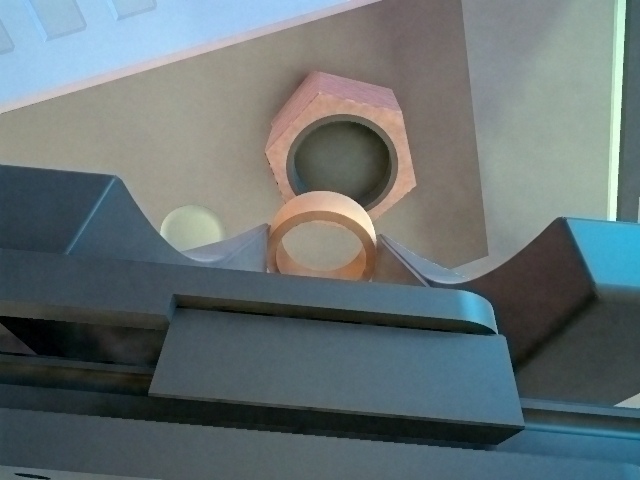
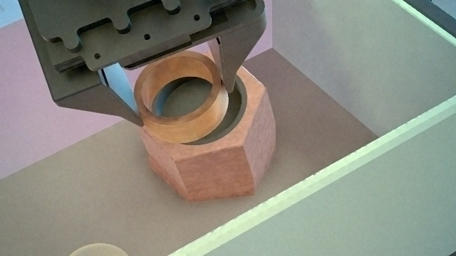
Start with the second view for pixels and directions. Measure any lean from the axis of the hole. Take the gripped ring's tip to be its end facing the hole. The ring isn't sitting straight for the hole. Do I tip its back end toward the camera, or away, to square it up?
Toward
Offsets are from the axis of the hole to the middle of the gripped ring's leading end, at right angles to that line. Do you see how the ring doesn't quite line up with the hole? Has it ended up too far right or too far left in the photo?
It's ended up too far left.
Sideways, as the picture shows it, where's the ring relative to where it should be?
Too far left
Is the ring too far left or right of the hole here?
left
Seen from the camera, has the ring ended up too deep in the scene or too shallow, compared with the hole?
Too shallow
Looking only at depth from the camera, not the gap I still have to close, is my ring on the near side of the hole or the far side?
It's on the near side.
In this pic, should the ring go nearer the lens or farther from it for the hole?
Farther
